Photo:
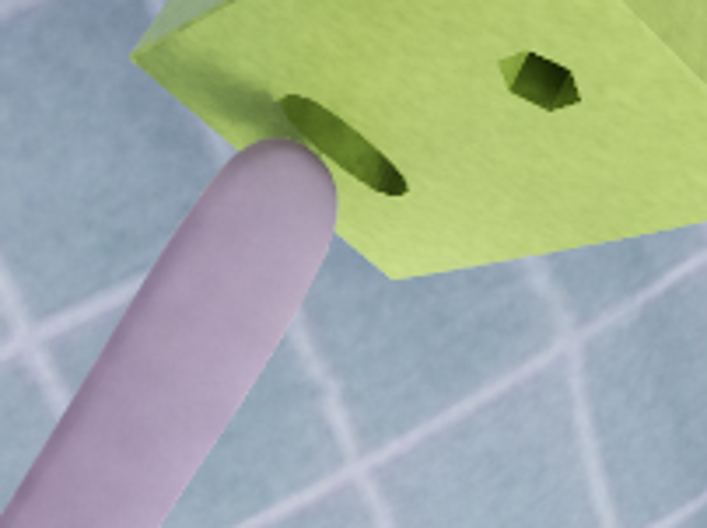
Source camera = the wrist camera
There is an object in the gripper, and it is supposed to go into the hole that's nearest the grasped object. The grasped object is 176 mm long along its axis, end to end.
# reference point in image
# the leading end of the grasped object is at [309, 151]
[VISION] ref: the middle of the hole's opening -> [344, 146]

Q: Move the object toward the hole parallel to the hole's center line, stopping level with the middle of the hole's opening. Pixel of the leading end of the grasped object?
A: [320, 133]
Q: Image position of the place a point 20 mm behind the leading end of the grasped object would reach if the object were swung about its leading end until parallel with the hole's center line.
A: [222, 295]
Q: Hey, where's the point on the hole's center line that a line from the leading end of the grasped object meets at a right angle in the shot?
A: [334, 164]
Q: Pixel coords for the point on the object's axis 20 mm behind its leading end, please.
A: [219, 294]
